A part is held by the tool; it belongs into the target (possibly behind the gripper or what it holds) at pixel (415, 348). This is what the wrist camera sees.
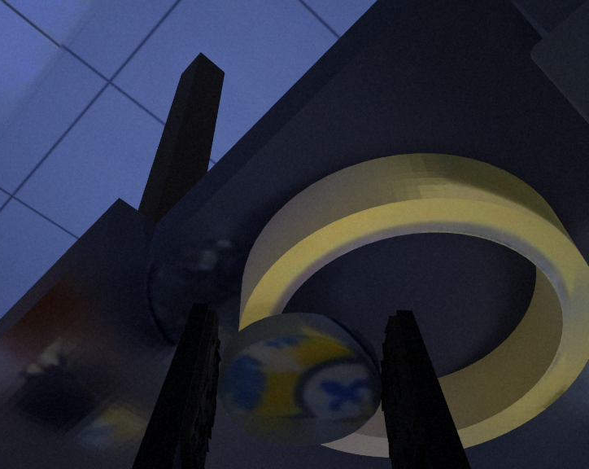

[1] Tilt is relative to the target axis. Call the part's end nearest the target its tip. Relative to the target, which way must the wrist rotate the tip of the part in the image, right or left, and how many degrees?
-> Left, 2 degrees
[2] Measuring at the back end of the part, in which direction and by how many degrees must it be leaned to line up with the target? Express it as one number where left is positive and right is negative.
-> -2°
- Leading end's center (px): [299, 365]
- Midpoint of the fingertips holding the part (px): [300, 348]
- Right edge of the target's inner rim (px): [563, 331]
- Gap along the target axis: 0.5 cm
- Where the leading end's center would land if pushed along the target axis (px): [299, 352]
